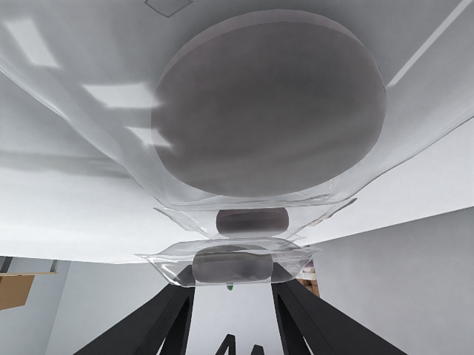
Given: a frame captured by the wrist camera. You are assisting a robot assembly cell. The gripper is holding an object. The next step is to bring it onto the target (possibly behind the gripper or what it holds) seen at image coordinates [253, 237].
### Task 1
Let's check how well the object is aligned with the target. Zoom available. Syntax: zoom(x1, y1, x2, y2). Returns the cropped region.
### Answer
zoom(120, 105, 370, 355)
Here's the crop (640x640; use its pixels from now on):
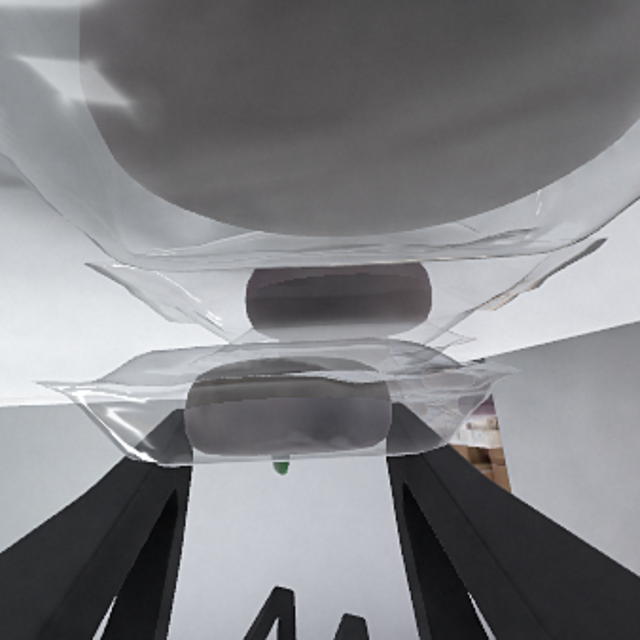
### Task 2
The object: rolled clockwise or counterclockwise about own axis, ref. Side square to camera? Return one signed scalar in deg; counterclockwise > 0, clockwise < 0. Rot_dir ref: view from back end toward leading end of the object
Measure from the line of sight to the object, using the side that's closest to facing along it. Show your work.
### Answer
Across its leading end, its midline runs from (168, 367) to (405, 357)
Square to the camera, that would run from (167, 367) to (404, 358)
So it's rolled about 2° counterclockwise
=> 2
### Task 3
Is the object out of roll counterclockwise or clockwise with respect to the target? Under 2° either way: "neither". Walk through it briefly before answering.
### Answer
Across its leading end, its midline runs from (168, 367) to (405, 357)
Matched to the target, that would run from (168, 368) to (405, 357)
So it's rolled about 1° clockwise
=> neither
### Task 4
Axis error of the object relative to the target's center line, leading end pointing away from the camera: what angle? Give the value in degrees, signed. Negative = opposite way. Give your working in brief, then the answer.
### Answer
If it were straight, the object would be seen about 85° from end-on
It's seen about 80° from end-on
Its back end leans 85 - 80 = 5° closer to the camera, so its leading end points farther from the camera
=> 5
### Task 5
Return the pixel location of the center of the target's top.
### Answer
(341, 339)
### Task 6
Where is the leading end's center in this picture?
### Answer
(286, 362)
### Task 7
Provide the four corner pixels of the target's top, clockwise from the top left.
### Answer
(211, 326), (487, 313), (427, 348), (245, 357)
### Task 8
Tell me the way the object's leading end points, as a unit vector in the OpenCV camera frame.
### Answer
[-0.04, -0.87, 0.48]
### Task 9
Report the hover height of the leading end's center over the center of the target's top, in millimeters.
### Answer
4.2
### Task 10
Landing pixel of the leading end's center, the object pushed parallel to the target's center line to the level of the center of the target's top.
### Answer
(286, 342)
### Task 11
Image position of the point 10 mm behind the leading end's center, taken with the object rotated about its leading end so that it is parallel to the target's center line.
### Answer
(288, 413)
